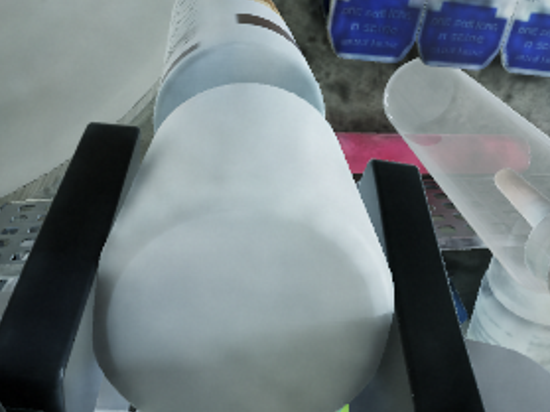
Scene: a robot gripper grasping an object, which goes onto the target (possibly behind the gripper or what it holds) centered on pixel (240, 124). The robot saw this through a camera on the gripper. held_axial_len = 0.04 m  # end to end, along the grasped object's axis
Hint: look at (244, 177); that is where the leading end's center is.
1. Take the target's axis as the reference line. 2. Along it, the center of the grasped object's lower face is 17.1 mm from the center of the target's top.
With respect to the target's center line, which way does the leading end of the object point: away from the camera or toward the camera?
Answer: Away
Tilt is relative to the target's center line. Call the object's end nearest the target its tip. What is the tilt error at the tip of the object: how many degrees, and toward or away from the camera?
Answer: 6.9° away from the camera
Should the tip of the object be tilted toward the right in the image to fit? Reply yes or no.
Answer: no
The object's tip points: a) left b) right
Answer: b
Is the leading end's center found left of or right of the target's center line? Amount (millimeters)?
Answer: Left, 1 mm
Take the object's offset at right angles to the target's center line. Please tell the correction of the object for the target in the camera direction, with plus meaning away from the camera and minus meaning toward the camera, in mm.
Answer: -2 mm
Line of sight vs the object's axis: 24.1°
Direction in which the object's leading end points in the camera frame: [-0.02, -0.31, 0.95]
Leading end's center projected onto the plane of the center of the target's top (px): (238, 134)
